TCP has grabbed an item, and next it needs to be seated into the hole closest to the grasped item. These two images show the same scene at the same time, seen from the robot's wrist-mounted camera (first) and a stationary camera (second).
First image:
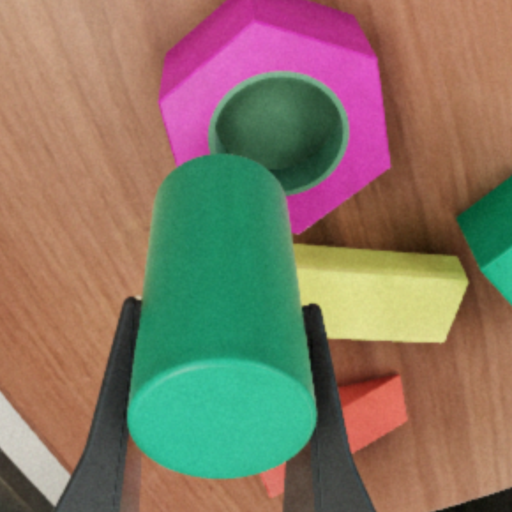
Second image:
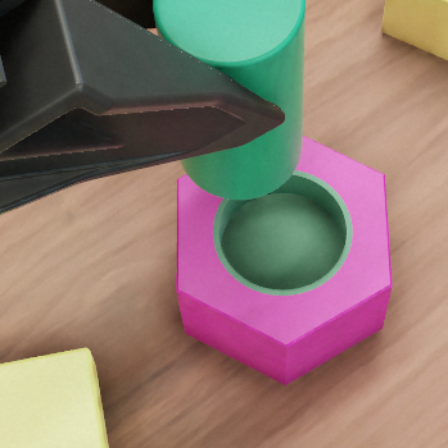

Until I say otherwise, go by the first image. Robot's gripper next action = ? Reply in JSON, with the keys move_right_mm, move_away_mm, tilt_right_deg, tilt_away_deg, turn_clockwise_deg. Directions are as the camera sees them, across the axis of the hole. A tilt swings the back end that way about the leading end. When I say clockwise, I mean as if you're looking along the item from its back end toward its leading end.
{"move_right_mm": 15.2, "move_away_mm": -4.3, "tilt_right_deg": 0, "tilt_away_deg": 1, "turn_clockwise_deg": 0}
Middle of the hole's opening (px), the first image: [279, 136]
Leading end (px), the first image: [220, 210]
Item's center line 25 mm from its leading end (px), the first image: [221, 281]
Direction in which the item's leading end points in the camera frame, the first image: [-0.02, -0.47, 0.88]
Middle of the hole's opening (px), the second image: [282, 230]
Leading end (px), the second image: [239, 145]
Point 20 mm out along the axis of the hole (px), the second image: [282, 197]
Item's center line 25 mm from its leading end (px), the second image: [238, 92]
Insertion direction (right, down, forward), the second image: [0.01, 0.39, 0.92]
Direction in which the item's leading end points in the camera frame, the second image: [0.00, 0.39, 0.92]
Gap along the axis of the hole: 23.5 mm
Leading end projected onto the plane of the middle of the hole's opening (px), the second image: [242, 188]
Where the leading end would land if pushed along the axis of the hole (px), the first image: [219, 157]
